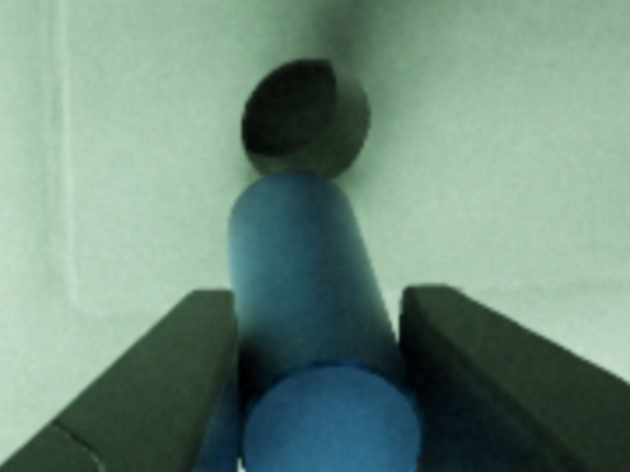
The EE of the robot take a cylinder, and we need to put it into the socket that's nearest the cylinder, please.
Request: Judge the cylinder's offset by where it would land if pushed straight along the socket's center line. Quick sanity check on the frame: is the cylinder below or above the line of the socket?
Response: Below

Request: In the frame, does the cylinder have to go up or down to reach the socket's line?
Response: It has to go up in the frame.

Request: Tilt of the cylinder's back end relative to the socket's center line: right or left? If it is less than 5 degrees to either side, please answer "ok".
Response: Left

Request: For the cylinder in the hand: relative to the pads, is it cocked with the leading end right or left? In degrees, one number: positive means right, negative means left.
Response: 0

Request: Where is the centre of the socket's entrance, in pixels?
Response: [306, 124]

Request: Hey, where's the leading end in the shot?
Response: [291, 229]

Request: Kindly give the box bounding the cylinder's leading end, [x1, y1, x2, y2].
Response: [226, 168, 356, 288]

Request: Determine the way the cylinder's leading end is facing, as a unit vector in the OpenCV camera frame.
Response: [0.02, -0.44, 0.90]

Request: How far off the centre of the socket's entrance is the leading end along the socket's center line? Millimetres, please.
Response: 8 mm

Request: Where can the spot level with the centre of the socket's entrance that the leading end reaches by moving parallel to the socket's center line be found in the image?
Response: [274, 207]
